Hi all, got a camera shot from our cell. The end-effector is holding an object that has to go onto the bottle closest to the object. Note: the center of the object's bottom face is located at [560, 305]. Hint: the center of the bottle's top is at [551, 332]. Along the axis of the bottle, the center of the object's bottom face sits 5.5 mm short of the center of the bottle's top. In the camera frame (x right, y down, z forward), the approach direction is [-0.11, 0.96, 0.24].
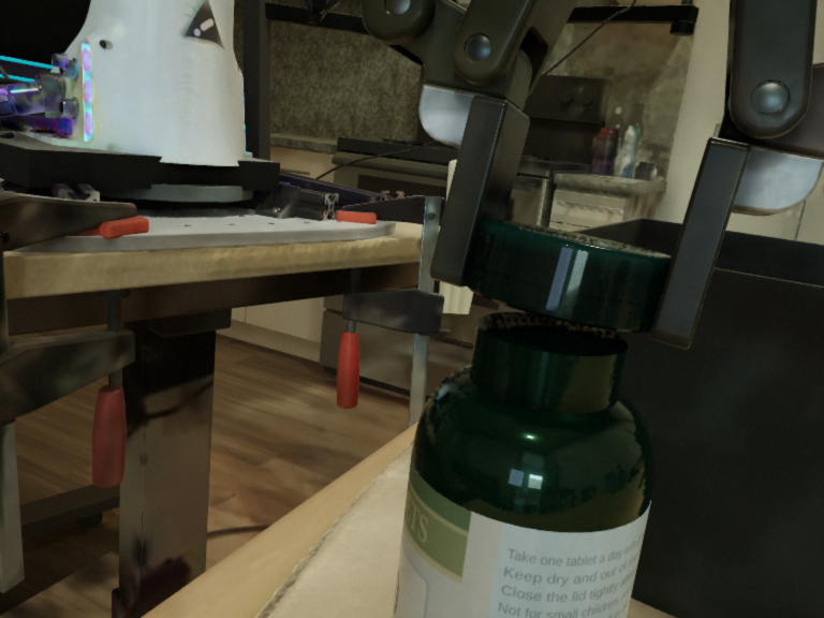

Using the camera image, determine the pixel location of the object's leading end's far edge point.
[562, 293]
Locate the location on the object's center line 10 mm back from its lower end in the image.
[572, 257]
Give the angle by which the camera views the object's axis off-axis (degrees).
82.2 degrees
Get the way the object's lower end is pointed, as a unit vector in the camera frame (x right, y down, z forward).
[-0.19, 0.96, 0.18]
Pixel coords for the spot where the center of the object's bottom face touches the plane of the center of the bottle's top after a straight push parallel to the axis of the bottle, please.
[556, 331]
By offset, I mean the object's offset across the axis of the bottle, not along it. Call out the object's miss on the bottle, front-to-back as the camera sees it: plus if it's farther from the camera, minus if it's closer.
+1.3 mm
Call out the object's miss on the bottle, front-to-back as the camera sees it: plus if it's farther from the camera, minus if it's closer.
+1.3 mm
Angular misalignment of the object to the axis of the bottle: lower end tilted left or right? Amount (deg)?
Left, 3.8 degrees
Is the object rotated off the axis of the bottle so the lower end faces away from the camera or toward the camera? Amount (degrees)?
Toward, 4.3 degrees
